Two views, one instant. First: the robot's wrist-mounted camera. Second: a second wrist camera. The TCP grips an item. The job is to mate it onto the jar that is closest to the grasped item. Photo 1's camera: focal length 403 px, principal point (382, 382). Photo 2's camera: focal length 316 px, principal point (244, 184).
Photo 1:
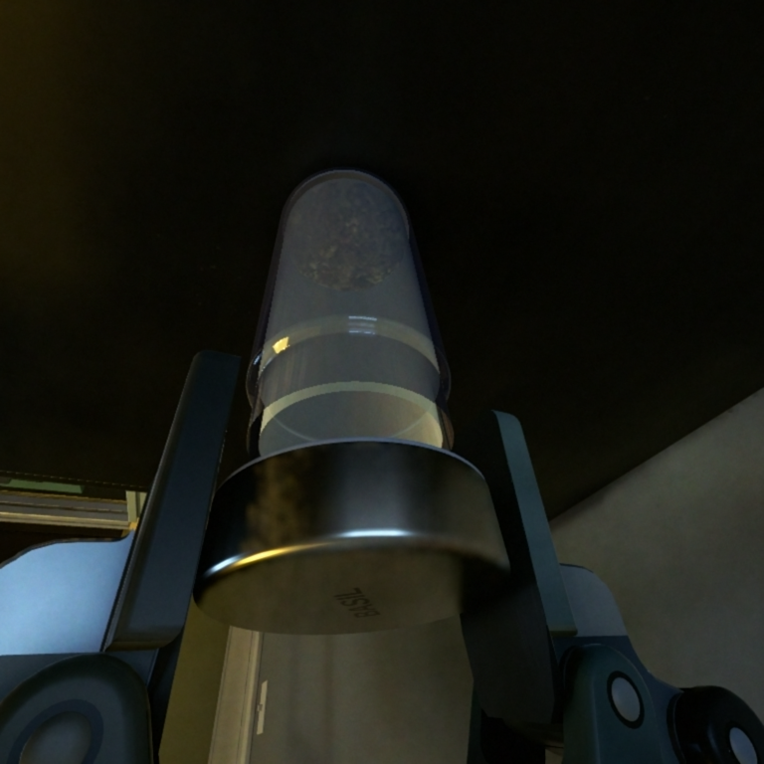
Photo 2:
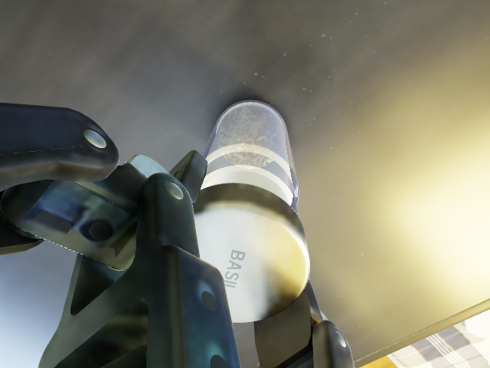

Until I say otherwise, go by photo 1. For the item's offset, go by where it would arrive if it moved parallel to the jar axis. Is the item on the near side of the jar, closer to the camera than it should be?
Yes
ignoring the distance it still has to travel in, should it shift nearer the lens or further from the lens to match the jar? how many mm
further from the lens, 2 mm
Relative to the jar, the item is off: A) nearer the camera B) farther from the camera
A
